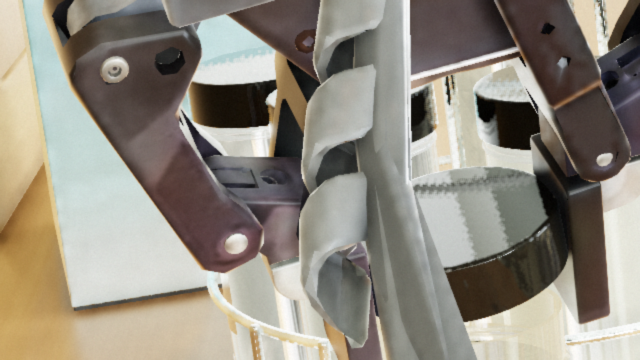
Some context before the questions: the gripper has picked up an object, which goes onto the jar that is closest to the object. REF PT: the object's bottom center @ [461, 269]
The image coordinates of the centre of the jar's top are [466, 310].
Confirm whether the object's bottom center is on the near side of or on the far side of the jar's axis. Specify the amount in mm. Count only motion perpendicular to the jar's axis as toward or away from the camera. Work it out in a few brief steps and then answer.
Bottom at [461, 269], jar at [466, 310]
Gap along the axis ≈ 9.1 mm
Pushed straight on, it lands at [465, 310]
Its miss has a component of 0.0 px to the far side
Scale that way ≈ 1.68 px/mm
Offset = 0.0 / 1.68 = 0.0 mm
Answer: 0.0 mm
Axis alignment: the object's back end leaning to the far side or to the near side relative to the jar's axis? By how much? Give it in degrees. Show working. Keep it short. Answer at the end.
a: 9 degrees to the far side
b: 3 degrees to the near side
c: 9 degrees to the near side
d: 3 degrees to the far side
If it were straight, the object would be seen about 71° from end-on
It's seen about 62° from end-on
Its back end leans 71 - 62 = 9° to the near side, so its bottom points to the far side
Answer: c
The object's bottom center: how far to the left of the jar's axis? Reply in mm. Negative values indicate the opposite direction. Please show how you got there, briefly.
Bottom at [461, 269], jar at [466, 310]
Gap along the axis ≈ 9.1 mm
Pushed straight on, it lands at [465, 310]
Its miss has a component of 1.8 px left
Scale that way ≈ 4.83 px/mm
Offset = 1.8 / 4.83 = 0.4 mm
Answer: 0.4
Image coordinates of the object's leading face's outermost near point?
[468, 322]
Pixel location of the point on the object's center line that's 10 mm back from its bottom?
[451, 227]
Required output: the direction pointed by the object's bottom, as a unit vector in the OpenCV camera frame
[0.22, 0.88, 0.43]
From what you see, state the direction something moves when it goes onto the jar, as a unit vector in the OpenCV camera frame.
[0.11, 0.95, 0.28]
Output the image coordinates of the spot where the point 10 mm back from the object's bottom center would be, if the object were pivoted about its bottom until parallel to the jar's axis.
[456, 223]
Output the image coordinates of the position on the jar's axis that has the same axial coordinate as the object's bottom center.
[462, 269]
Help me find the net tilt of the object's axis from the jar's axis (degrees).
11 degrees
